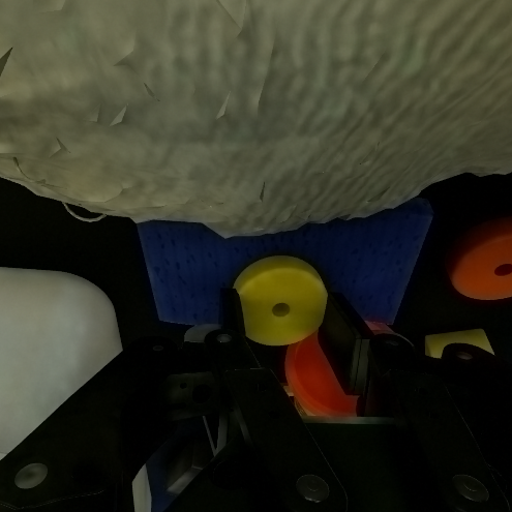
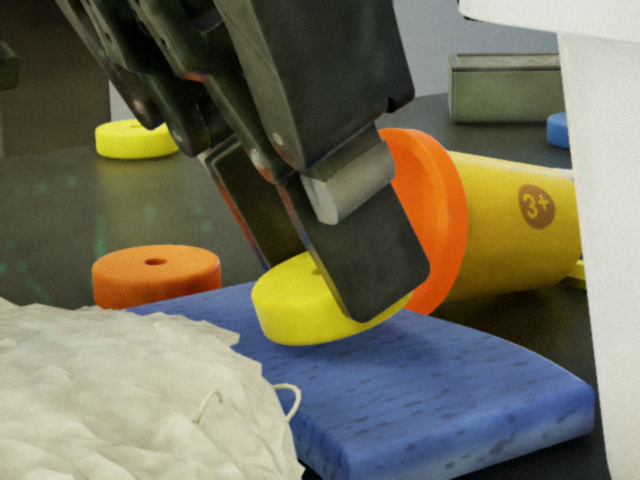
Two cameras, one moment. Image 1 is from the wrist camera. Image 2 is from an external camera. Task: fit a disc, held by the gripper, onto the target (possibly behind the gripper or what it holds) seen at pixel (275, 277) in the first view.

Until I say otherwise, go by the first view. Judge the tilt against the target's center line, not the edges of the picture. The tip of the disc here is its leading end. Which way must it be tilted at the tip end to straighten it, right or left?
right
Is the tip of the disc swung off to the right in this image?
No.
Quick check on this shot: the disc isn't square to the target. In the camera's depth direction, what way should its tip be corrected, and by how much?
Toward the camera, 14°
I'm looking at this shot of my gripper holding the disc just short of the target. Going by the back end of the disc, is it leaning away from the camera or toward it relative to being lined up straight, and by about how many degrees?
Toward the camera, 14°
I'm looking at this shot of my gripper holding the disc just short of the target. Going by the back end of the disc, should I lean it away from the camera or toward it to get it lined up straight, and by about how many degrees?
Away from the camera, 14°
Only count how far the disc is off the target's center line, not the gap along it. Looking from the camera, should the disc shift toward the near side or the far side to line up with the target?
Near side
